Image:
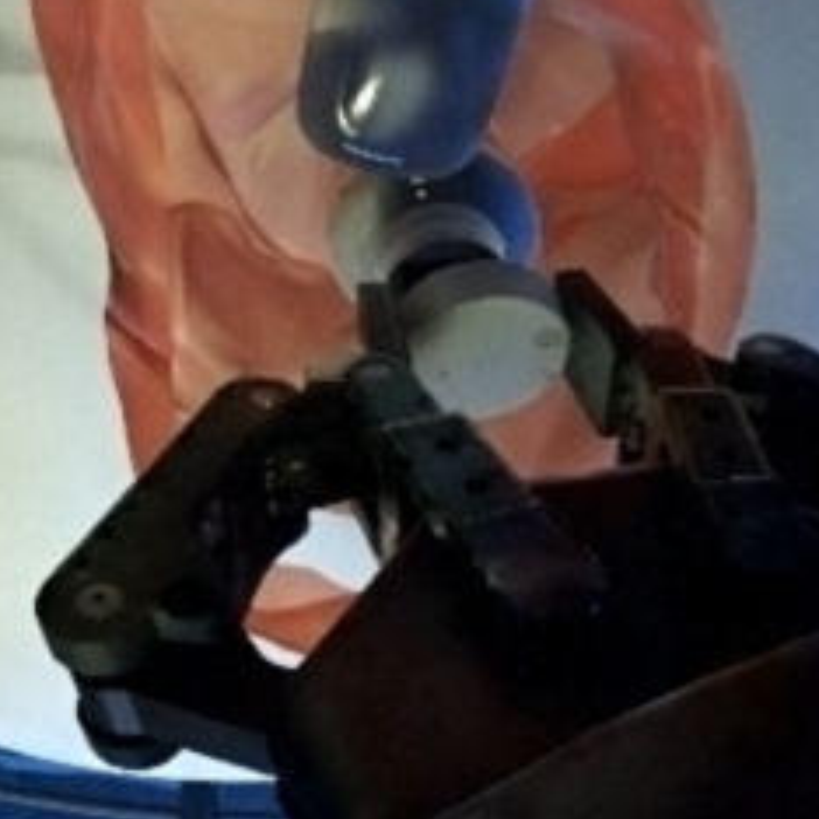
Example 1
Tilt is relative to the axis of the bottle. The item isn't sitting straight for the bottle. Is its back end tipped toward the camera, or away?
Away
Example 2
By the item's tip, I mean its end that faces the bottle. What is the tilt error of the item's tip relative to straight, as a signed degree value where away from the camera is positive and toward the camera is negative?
-6°
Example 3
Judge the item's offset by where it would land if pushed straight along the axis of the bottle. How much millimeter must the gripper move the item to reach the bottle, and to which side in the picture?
4 mm to the left
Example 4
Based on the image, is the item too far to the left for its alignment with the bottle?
No
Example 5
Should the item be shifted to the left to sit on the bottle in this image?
Yes
